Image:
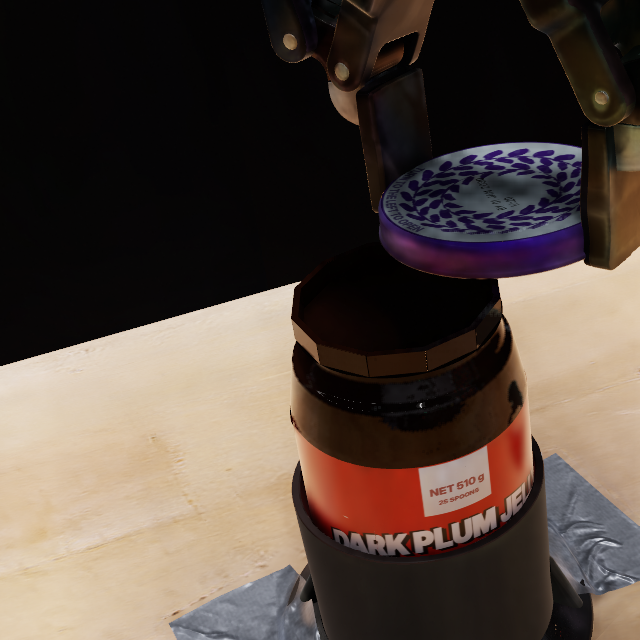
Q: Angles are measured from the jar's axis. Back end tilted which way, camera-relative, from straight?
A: Away from the camera.
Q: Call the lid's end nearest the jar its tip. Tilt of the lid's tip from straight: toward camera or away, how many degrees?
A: Toward, 4.6°
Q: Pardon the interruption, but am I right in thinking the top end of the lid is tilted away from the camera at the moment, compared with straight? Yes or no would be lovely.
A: Yes
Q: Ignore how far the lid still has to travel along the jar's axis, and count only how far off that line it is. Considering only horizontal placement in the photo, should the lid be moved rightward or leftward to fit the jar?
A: It should be moved leftward.
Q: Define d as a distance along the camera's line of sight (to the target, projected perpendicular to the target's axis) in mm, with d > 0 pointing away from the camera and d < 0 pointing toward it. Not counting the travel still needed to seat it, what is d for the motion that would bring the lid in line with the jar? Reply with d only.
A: 2
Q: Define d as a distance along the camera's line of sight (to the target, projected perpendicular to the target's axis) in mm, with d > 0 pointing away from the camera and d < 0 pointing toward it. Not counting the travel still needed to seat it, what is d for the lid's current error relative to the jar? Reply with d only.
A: -2
